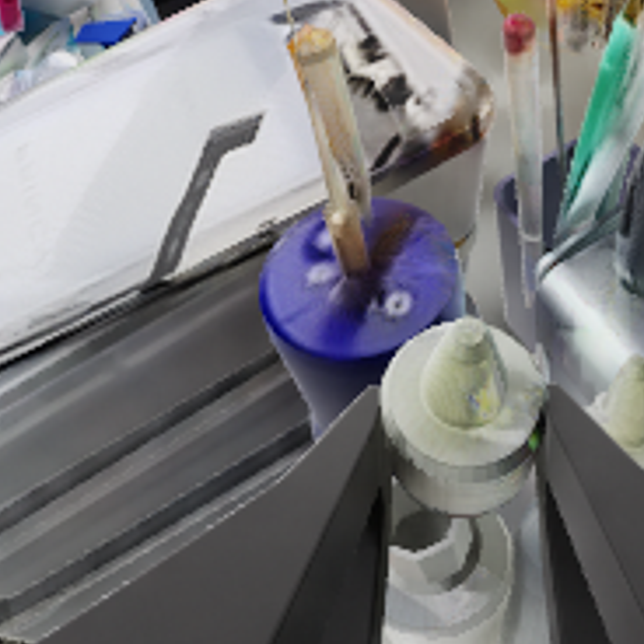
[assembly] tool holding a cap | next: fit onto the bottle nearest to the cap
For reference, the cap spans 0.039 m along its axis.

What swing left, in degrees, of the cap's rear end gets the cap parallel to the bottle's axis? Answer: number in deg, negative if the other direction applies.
4
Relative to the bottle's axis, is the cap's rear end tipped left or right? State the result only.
right
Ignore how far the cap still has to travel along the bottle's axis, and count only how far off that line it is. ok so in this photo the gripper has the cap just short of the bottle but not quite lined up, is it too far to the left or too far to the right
too far to the right
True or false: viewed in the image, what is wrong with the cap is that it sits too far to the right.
True
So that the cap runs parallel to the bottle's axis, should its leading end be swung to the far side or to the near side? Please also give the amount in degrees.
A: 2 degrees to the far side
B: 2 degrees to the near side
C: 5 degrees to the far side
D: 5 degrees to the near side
D
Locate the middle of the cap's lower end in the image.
(460, 448)
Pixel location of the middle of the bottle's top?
(413, 513)
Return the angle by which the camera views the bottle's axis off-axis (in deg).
21 degrees
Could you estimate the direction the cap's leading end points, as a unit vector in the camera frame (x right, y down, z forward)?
[0.02, 0.58, 0.81]
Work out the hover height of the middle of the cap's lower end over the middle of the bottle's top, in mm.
25.3 mm
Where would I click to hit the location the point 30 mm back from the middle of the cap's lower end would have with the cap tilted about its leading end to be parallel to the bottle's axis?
(436, 350)
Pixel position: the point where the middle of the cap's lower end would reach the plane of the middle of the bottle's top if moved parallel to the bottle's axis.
(473, 502)
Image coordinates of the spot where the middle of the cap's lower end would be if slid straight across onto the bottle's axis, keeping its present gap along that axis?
(389, 461)
